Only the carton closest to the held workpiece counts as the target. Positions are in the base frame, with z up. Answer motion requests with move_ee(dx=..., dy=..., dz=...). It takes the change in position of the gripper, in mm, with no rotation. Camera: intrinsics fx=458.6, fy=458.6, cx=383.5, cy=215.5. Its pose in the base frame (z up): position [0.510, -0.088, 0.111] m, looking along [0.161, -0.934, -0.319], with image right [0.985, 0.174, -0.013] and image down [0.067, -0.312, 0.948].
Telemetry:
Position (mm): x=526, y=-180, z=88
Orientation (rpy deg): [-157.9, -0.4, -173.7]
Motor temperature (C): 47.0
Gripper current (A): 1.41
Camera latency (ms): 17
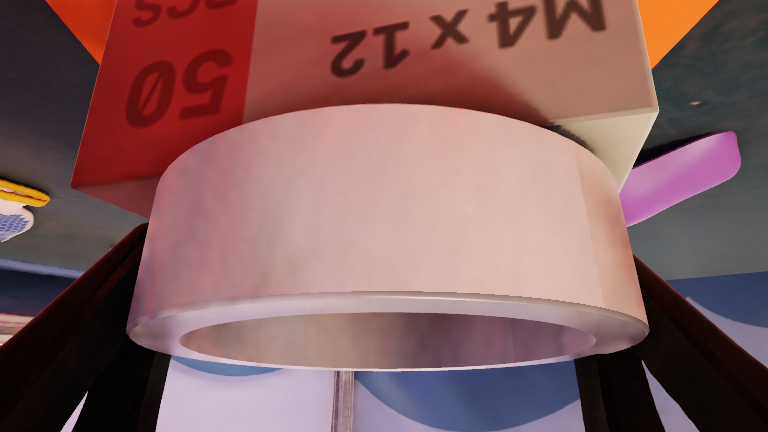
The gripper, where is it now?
x=526, y=-180, z=88

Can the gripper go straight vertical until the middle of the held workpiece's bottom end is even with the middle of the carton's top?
move_ee(dx=0, dy=0, dz=-6)
